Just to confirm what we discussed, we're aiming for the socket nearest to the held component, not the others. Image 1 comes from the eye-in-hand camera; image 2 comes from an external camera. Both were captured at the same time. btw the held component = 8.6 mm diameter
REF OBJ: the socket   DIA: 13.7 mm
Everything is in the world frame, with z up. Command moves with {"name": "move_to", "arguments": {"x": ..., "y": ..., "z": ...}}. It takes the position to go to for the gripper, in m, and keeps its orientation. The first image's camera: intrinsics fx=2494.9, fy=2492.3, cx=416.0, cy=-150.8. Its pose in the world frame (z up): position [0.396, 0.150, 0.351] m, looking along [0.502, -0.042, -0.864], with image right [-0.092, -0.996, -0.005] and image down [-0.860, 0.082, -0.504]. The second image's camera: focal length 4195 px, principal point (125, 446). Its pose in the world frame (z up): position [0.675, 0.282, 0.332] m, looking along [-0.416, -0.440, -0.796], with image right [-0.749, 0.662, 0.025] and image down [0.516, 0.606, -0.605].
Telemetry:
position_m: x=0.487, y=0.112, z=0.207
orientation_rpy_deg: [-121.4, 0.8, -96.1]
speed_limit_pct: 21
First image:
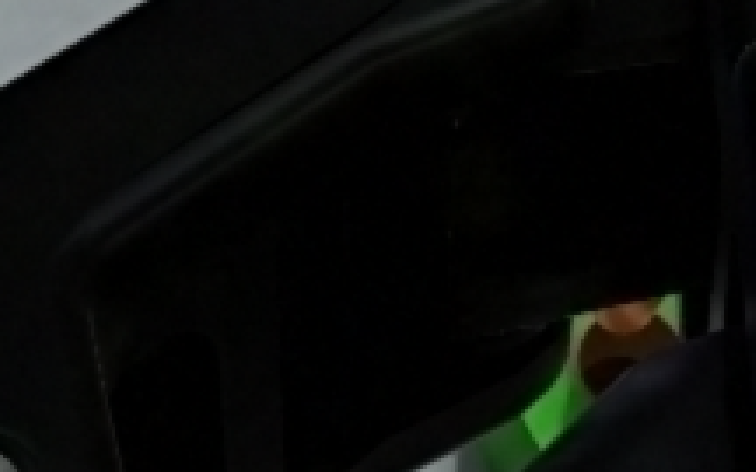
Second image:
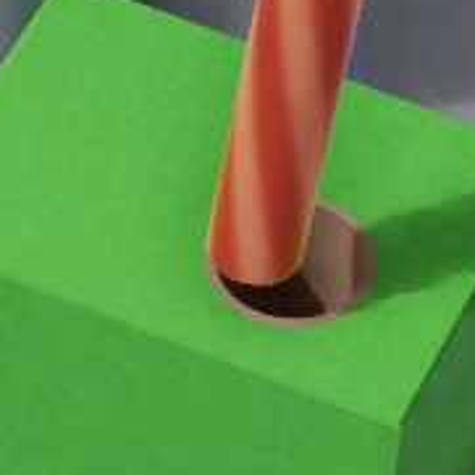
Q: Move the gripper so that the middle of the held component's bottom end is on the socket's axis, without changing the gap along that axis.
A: {"name": "move_to", "arguments": {"x": 0.481, "y": 0.111, "z": 0.207}}

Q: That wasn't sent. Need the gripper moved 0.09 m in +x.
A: {"name": "move_to", "arguments": {"x": 0.577, "y": 0.112, "z": 0.207}}
